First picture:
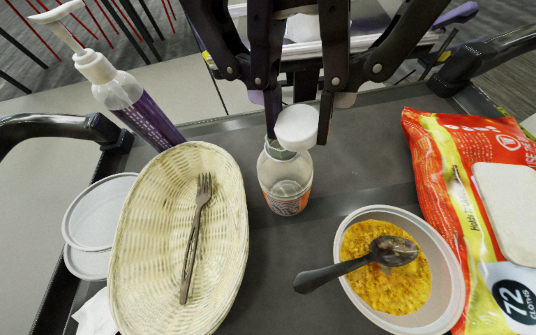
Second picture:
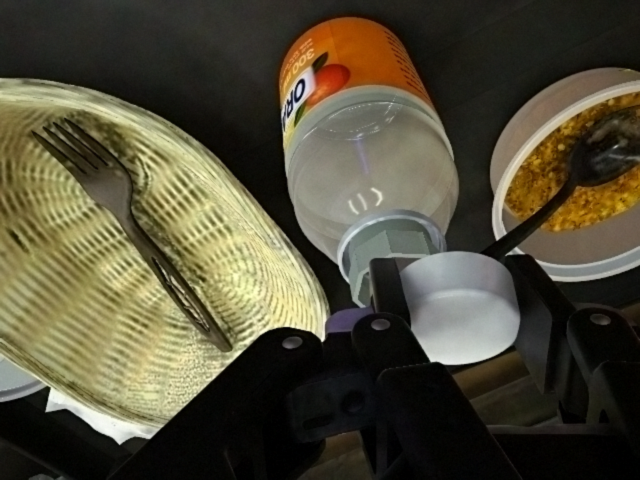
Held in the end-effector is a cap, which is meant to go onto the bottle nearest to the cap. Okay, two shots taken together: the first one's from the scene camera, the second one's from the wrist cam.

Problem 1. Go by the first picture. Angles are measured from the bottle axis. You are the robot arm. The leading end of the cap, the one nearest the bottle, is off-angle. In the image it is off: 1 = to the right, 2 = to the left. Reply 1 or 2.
1
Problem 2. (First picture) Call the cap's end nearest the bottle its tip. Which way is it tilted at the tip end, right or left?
right
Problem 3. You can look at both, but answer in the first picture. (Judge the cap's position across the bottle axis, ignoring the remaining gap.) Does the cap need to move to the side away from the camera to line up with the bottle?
Yes
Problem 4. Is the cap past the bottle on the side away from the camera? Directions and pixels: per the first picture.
No
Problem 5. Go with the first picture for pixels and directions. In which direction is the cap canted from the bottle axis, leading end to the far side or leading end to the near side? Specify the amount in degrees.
4° to the far side
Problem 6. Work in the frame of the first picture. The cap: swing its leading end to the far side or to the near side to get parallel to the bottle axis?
Near side
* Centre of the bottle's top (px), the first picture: (282, 136)
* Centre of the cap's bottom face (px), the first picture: (298, 133)
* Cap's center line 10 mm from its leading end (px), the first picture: (296, 125)
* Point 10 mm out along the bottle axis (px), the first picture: (281, 128)
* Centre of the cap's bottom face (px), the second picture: (451, 291)
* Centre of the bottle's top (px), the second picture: (401, 288)
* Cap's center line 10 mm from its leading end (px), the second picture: (454, 320)
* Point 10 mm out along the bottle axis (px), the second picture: (408, 314)
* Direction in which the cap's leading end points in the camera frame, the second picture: [0.06, -0.72, 0.69]
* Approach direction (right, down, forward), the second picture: [-0.10, -0.64, 0.77]
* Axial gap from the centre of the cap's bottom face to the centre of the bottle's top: 5.4 mm
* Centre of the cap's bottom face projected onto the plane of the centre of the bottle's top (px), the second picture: (446, 278)
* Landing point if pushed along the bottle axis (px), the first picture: (298, 137)
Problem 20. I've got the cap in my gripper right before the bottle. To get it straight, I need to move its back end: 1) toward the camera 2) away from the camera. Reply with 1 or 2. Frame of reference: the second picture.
1
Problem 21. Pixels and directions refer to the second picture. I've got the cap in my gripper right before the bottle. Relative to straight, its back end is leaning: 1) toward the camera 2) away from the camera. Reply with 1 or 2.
2
